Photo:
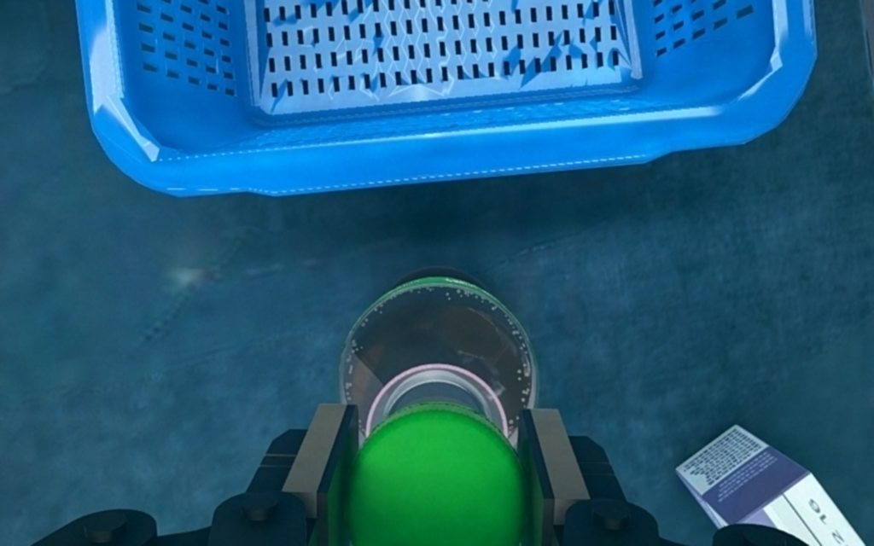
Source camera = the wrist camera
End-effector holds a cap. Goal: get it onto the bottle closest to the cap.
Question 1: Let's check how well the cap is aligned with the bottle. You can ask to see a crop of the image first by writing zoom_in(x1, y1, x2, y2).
zoom_in(300, 256, 590, 546)
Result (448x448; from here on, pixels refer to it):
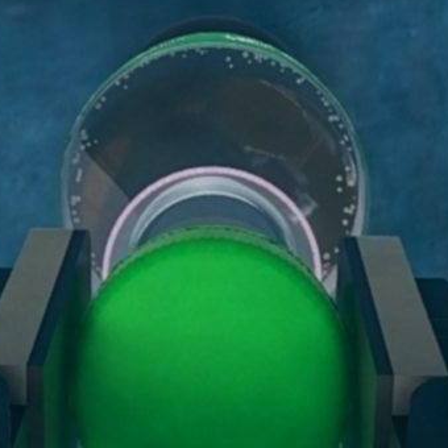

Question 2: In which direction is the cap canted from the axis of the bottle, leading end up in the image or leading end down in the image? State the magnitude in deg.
Down, 9°

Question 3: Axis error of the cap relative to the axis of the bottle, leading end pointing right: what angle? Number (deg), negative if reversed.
0

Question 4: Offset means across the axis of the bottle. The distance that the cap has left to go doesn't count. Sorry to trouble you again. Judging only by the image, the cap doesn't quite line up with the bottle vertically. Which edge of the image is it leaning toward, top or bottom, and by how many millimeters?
Top, 1.8 mm

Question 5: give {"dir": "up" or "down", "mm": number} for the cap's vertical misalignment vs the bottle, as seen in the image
{"dir": "up", "mm": 1.8}
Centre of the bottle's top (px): (211, 305)
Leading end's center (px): (211, 359)
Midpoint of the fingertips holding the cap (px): (212, 331)
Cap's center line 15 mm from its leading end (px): (210, 381)
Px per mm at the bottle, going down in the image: 7.1
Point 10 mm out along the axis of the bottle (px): (210, 326)
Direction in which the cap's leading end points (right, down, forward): [0.01, 0.10, 1.00]
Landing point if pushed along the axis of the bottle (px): (212, 292)
